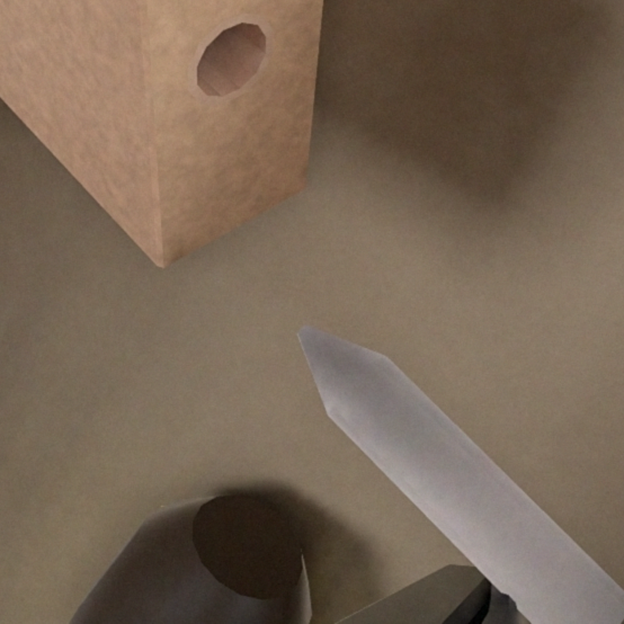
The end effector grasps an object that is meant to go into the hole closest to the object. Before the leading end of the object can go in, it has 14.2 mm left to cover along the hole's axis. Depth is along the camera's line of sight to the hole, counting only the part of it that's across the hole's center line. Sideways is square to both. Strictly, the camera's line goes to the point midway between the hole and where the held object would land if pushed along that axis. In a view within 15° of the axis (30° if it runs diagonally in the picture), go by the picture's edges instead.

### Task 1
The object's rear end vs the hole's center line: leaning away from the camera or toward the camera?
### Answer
away
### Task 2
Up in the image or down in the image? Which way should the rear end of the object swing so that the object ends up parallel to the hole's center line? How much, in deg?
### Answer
up, 1°
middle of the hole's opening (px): (232,60)
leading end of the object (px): (301,329)
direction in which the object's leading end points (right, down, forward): [-0.72, -0.67, 0.21]
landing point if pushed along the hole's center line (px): (149,174)
